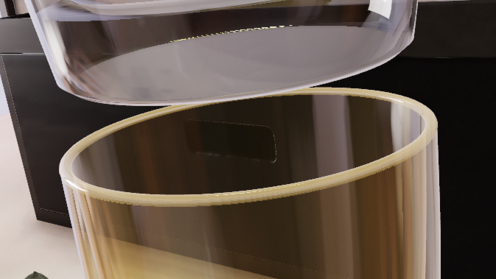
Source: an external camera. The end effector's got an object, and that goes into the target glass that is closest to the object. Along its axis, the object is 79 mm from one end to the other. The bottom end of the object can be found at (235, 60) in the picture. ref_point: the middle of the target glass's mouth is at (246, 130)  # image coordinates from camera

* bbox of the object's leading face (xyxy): [59, 26, 413, 109]
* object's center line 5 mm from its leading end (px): (231, 31)
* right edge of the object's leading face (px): (408, 37)
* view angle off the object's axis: 79°
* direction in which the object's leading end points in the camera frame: [0.12, 0.91, 0.39]
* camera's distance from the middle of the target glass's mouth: 13.9 cm
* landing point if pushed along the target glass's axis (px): (246, 139)
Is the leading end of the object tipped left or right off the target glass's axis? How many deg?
0°
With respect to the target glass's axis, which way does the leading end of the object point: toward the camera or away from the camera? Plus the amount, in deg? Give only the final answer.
away, 1°
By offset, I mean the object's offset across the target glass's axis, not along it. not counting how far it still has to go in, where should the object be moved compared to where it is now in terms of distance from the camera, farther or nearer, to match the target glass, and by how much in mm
farther, 6.2 mm
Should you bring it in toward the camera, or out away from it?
Out away from it
